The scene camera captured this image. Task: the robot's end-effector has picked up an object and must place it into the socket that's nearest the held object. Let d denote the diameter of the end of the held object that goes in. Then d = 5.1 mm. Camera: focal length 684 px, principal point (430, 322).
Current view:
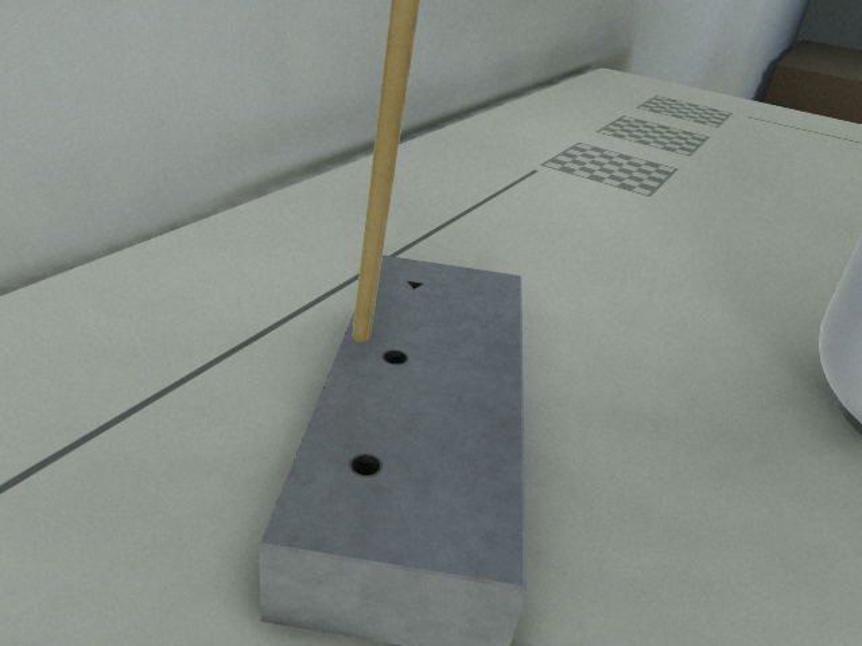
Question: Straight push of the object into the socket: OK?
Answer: Not yet. Tilt the object's upper end 3° left and 9° away from the camera, pivoting on its leading end. Shift the object 1.01 cm right and 0.67 cm away from the camera. Then push it straight in.
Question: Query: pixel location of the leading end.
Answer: (361, 337)
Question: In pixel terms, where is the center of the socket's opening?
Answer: (395, 357)
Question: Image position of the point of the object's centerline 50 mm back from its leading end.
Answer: (382, 175)
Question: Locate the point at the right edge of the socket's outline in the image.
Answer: (406, 358)
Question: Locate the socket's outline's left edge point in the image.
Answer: (383, 356)
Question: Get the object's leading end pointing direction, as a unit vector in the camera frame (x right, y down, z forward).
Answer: [-0.16, 0.75, 0.64]
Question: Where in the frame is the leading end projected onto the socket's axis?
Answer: (398, 327)
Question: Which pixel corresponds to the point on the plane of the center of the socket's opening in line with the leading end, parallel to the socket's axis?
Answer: (358, 367)
